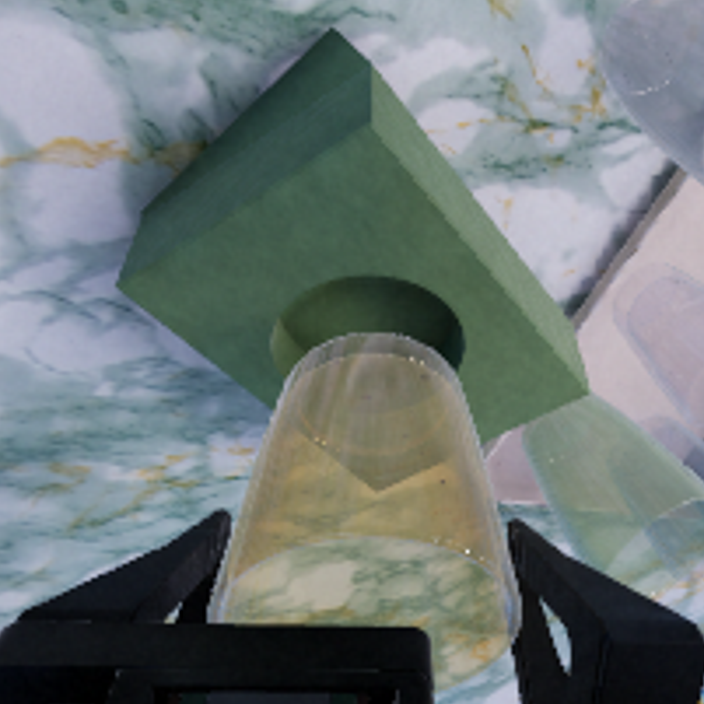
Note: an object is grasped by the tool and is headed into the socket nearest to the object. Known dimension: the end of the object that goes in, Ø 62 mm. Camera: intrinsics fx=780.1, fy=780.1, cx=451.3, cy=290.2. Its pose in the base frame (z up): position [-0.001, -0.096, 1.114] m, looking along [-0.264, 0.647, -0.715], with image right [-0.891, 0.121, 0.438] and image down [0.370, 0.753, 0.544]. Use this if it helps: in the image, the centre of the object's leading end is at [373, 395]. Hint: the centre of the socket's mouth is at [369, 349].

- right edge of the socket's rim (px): [464, 349]
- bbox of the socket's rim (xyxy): [271, 275, 464, 413]
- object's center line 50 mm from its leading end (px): [370, 528]
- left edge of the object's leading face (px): [286, 395]
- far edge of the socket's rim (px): [368, 413]
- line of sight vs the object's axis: 45 degrees
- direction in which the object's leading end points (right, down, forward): [-0.07, -0.60, 0.80]
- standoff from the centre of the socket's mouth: 24 mm
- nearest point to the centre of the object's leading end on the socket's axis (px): [368, 402]
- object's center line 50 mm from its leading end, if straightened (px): [373, 534]
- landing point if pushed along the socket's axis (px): [373, 342]

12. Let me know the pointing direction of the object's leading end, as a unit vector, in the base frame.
[-0.37, 0.06, -0.93]

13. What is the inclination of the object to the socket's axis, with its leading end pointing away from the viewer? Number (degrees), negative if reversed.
3

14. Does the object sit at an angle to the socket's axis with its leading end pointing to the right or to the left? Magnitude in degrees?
right, 1 degree

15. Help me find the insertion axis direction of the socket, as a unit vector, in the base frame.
[-0.37, 0.00, -0.93]

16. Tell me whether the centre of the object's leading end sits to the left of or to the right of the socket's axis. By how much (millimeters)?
right, 2 mm

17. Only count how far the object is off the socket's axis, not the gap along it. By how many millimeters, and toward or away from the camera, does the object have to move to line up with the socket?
3 mm away from the camera.

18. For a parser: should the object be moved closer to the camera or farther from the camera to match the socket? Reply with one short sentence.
It should be moved farther from the camera.
